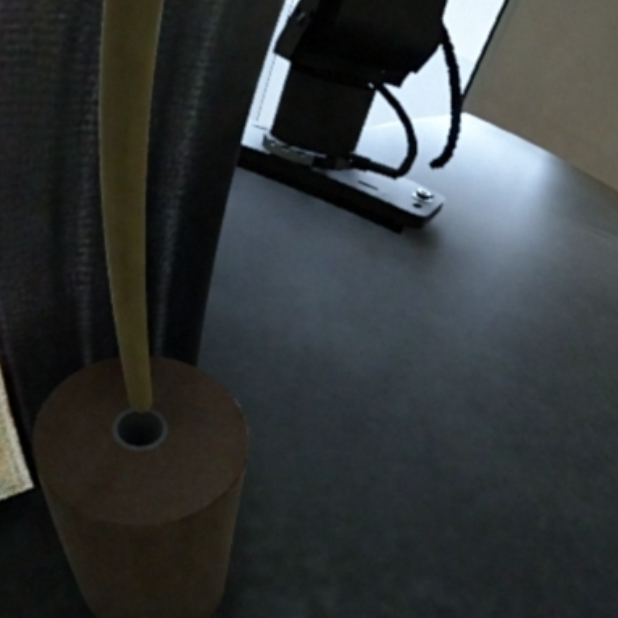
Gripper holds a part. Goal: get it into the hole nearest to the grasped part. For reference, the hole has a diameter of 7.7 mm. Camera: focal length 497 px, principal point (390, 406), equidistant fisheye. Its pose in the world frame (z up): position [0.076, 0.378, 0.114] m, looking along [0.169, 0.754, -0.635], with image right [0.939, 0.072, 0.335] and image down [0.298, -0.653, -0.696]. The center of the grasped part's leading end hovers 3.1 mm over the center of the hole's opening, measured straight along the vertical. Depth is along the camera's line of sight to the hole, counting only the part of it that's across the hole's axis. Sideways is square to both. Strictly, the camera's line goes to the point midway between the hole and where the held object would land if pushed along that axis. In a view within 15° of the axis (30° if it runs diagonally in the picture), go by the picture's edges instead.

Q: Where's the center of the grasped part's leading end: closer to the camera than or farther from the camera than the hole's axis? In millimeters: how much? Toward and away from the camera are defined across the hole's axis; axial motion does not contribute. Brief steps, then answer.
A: Bottom at (141, 406), hole at (140, 428)
Gap along the axis ≈ 3.1 mm
Pushed straight in, it lands at (141, 419)
Its miss has a component of 9.0 px farther from the camera
Scale that way ≈ 4.55 px/mm
Offset = 9.0 / 4.55 = 2.0 mm
=> farther, 2.0 mm

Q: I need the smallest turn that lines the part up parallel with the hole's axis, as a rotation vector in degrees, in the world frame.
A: [-4, 4, 0]

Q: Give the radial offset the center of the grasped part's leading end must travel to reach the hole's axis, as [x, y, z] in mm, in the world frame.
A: [0.5, -1.9, 0.0]

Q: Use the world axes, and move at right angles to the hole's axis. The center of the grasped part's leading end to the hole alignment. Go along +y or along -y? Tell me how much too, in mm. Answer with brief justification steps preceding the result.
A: Move right ≈ -0.3 mm, along [0.90, 0.44, 0.00]
Move farther from the camera ≈ -2.0 mm, along [-0.44, 0.90, 0.00]
y: -0.3 × 0.44 + -2.0 × 0.9 = -1.9 mm
=> -y, 1.9 mm

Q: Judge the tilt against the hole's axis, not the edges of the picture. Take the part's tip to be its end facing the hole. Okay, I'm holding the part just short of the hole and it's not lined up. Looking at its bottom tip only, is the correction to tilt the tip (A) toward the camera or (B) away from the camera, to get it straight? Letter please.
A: A

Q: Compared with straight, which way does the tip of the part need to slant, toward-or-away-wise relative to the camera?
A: Toward the camera

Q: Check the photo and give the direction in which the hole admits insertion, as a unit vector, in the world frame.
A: [0.00, 0.00, -1.00]

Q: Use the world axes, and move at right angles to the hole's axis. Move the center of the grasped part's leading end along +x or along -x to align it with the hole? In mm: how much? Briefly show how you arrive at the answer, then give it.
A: Move right ≈ -0.3 mm, along [0.90, 0.44, 0.00]
Move farther from the camera ≈ -2.0 mm, along [-0.44, 0.90, 0.00]
x: -0.3 × 0.9 + -2.0 × -0.44 = 0.6 mm
=> +x, 0.6 mm
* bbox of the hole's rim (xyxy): [117, 410, 163, 446]
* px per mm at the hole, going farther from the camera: 4.6
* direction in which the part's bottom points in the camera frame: [-0.26, 0.66, 0.70]
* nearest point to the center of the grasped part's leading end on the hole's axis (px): (139, 415)
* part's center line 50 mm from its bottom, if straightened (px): (173, 75)
